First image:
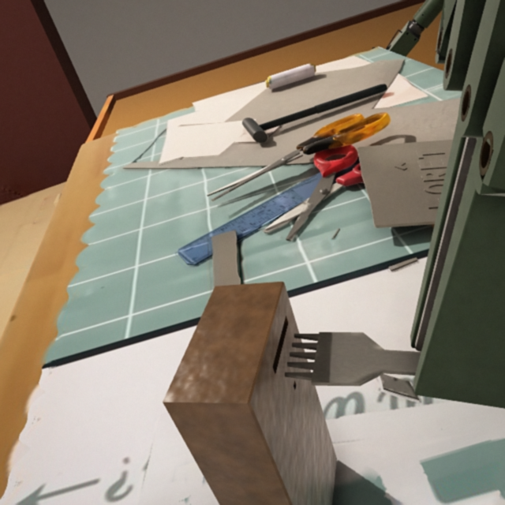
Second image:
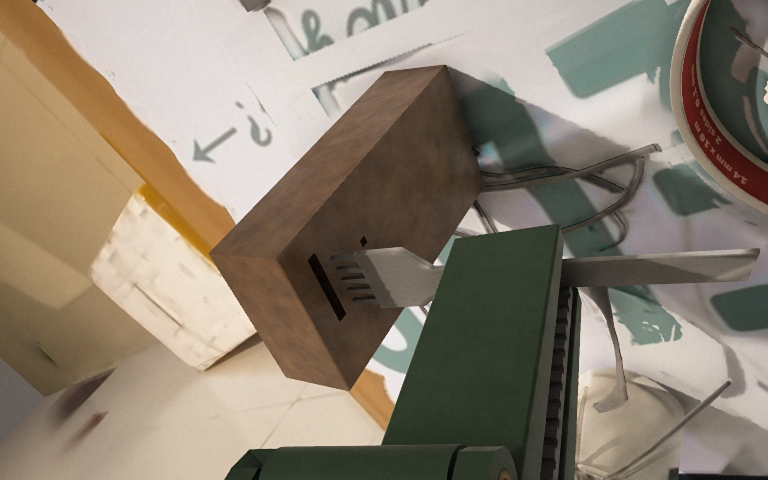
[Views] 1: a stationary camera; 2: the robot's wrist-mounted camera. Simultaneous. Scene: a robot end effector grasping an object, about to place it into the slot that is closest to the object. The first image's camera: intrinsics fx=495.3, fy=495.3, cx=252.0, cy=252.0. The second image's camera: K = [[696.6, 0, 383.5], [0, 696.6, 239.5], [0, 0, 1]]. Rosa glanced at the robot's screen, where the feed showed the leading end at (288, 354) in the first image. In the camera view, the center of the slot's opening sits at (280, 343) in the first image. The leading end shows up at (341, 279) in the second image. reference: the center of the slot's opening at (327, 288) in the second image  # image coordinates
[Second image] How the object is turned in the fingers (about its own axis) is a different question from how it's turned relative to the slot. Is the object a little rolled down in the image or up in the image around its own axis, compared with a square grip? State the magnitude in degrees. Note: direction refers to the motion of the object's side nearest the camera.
3° down

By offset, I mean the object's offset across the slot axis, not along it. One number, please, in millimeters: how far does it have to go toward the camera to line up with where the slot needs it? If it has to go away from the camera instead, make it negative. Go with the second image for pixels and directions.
+3 mm

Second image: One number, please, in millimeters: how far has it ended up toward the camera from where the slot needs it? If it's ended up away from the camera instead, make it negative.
-3 mm

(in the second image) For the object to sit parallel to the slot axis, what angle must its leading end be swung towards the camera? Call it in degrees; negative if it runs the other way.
-4

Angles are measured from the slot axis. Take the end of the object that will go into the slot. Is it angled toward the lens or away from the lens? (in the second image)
Toward the lens

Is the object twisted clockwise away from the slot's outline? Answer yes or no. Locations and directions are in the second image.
No

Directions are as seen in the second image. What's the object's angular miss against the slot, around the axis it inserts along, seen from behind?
3 degrees counterclockwise

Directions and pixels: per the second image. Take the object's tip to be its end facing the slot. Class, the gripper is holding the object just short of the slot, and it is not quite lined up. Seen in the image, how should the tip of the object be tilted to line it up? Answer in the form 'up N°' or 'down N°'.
up 7°

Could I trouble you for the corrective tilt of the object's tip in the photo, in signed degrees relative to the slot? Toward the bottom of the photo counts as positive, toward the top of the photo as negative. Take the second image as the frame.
-7°
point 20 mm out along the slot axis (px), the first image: (349, 341)
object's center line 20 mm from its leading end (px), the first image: (357, 358)
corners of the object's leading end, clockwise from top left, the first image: (292, 333), (292, 336), (284, 377), (284, 374)
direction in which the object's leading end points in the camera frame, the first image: [-0.97, -0.01, 0.25]
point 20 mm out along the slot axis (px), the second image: (392, 295)
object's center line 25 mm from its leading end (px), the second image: (428, 276)
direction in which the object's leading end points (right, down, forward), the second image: [-0.86, 0.06, 0.51]
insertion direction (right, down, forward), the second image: [-0.81, -0.05, 0.58]
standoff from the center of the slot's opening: 2 mm
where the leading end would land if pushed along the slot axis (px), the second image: (336, 279)
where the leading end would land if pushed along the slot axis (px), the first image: (283, 354)

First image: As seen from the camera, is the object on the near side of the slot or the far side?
far

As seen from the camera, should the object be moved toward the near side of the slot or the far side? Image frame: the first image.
near

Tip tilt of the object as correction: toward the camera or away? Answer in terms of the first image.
As correction, the tip should be tilted 7° away from the camera.

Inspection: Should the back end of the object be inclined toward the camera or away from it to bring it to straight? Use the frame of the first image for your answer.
The back end should be inclined 7° toward the camera.
